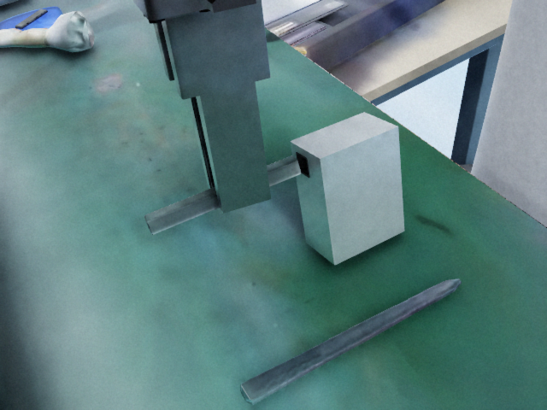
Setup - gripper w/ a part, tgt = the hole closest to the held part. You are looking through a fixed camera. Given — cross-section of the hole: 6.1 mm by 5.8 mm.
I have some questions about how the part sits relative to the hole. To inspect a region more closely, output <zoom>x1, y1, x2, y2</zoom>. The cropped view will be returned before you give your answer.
<zoom>230, 120, 330, 220</zoom>
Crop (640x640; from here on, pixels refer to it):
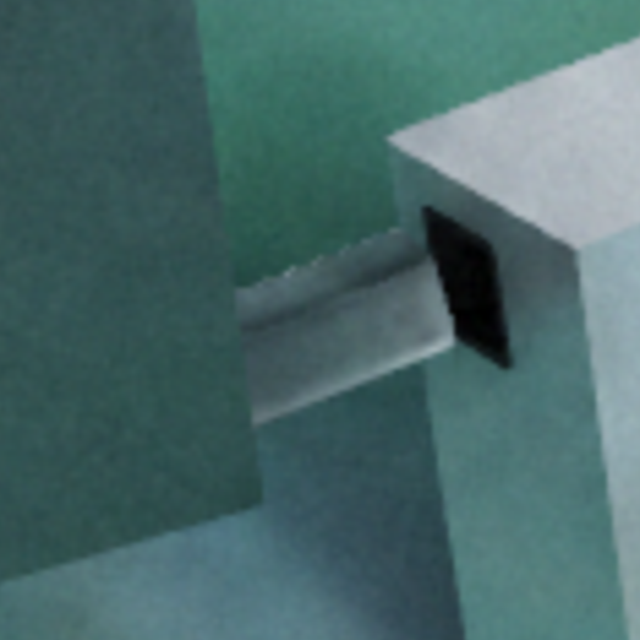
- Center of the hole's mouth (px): (467, 287)
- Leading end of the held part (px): (430, 284)
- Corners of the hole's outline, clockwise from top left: (429, 217), (489, 253), (504, 358), (445, 321)
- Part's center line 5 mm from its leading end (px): (341, 320)
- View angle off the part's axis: 78°
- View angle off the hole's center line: 65°
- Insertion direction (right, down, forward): [0.86, -0.37, 0.36]
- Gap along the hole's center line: 1.1 mm
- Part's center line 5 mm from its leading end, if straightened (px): (347, 318)
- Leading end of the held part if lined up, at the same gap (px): (449, 295)
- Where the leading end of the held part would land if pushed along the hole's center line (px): (448, 277)
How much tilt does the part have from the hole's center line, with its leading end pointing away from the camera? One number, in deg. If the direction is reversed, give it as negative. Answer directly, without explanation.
-12
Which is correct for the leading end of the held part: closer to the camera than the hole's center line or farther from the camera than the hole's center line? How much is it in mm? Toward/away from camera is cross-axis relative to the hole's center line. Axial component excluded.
1.7 mm farther
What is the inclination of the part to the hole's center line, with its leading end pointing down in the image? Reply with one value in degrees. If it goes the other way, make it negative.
0
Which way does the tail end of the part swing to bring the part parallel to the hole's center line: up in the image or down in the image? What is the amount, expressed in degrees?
0°
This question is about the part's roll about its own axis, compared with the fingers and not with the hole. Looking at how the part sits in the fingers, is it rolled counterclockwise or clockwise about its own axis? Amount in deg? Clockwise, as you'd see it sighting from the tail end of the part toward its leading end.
2° counterclockwise
